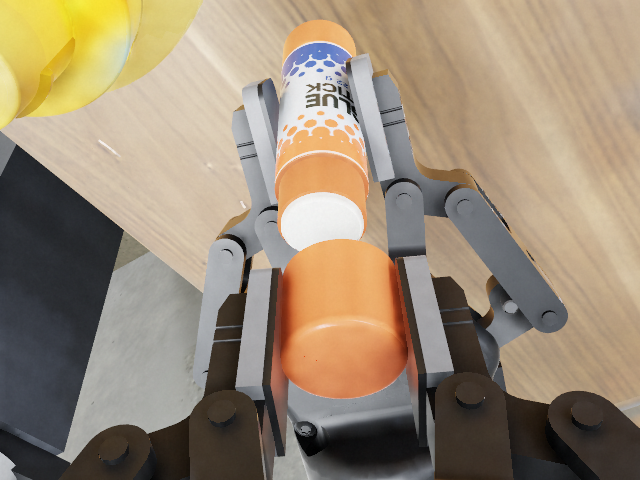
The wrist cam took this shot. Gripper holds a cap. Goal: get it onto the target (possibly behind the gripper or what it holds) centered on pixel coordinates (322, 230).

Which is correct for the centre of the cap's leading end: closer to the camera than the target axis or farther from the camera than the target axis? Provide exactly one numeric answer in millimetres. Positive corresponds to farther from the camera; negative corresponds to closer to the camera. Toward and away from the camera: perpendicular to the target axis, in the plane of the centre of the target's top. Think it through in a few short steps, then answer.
Leading end at (339, 281), target at (322, 230)
Gap along the axis ≈ 26.1 mm
Pushed straight on, it lands at (336, 208)
Its miss has a component of 21.5 px closer to the camera
Scale that way ≈ 2.72 px/mm
Offset = 21.5 / 2.72 = 7.9 mm
Final answer: -7.9
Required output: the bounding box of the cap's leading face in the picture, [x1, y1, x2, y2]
[282, 238, 397, 319]
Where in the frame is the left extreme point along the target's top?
(281, 231)
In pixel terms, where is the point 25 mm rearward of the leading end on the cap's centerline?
(344, 365)
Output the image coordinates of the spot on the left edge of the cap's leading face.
(282, 283)
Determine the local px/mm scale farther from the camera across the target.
2.6
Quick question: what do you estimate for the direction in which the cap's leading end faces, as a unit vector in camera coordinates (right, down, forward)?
[-0.02, -0.66, 0.75]
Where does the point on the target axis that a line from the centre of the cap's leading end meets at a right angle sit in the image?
(325, 303)
